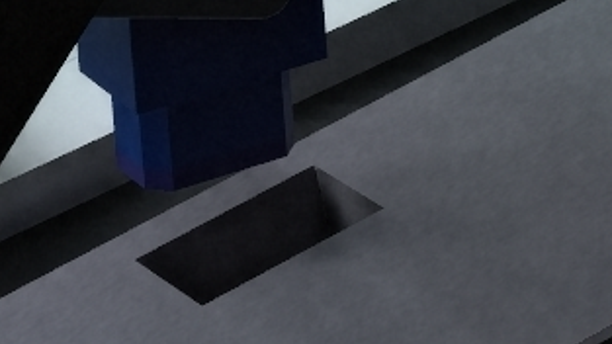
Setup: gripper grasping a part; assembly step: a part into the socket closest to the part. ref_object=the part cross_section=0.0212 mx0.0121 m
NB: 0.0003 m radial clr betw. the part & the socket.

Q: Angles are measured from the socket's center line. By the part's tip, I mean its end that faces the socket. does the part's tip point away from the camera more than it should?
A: no
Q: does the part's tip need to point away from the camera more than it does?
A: yes
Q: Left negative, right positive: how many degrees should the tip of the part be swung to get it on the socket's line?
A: 9°
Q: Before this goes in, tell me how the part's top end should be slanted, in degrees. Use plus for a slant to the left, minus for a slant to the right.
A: +9°
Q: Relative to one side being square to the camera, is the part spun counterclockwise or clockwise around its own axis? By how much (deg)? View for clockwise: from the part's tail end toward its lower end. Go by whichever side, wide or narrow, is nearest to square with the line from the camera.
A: Counterclockwise, 27 deg
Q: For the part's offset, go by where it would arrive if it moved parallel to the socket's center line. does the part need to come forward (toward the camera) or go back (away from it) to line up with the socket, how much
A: forward, 2 mm
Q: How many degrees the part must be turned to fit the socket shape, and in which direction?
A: 3° counterclockwise
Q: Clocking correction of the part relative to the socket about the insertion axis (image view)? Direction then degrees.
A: CCW 3 deg
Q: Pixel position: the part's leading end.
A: [211, 159]
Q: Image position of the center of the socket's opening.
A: [258, 234]
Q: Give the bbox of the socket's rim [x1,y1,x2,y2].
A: [133, 164, 384, 306]
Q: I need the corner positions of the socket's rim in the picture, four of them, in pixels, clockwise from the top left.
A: [133, 260], [313, 164], [384, 208], [202, 306]
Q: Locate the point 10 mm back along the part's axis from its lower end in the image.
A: [203, 67]
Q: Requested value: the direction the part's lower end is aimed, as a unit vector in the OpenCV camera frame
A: [0.05, 0.88, 0.47]
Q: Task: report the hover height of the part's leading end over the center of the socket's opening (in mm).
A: 8 mm
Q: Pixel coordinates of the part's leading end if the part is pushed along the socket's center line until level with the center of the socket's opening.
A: [229, 230]
